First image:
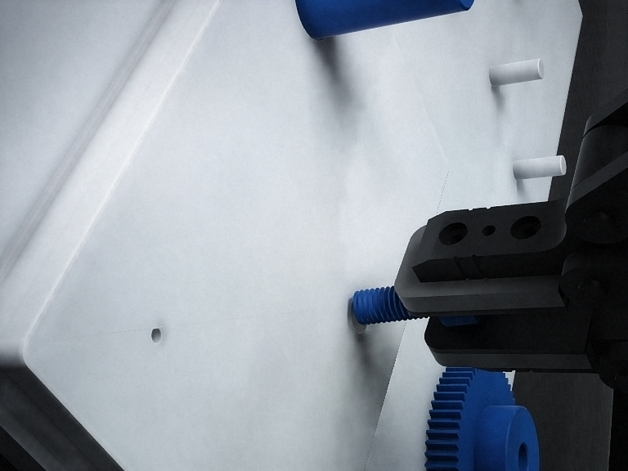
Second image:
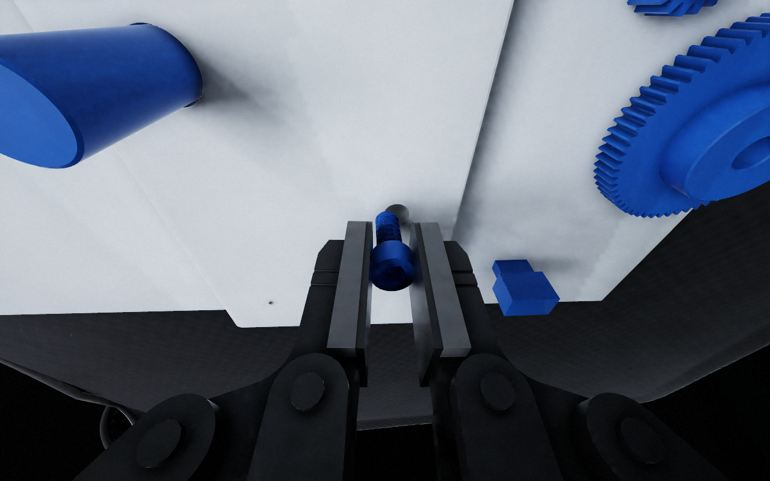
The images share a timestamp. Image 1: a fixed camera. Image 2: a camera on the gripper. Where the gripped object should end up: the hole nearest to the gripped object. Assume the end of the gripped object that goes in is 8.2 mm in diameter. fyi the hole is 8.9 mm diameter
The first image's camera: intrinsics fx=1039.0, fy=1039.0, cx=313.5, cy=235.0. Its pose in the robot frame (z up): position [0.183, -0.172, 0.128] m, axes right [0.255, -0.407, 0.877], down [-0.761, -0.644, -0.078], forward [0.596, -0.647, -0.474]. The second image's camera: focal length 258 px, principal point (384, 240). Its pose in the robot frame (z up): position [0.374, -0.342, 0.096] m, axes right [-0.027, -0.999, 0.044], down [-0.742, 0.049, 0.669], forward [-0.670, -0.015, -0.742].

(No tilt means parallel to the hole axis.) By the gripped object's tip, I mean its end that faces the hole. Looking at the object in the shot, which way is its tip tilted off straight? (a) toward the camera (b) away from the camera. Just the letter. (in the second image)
b
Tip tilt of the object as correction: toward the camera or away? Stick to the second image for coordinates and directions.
As correction, the tip should be tilted 5° toward the camera.
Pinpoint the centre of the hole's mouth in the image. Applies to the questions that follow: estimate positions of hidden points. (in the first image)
(360, 313)
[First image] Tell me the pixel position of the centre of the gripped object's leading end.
(359, 307)
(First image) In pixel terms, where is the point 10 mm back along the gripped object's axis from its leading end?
(399, 303)
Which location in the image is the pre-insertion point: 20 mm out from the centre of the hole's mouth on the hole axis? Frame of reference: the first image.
(439, 310)
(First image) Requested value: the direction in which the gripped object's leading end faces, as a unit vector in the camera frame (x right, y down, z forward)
[-0.90, 0.14, 0.41]
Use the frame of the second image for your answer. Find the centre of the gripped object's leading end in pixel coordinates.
(386, 220)
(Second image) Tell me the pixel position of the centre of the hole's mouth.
(396, 214)
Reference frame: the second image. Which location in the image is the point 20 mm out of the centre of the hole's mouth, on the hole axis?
(401, 253)
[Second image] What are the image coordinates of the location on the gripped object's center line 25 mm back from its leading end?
(392, 267)
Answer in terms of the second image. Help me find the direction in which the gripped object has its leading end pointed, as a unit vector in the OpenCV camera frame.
[-0.06, -0.60, 0.80]
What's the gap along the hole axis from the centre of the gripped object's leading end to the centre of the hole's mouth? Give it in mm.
2 mm
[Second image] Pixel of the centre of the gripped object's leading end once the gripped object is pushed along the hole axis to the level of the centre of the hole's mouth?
(386, 217)
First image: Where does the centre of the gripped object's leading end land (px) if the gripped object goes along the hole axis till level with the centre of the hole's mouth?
(353, 308)
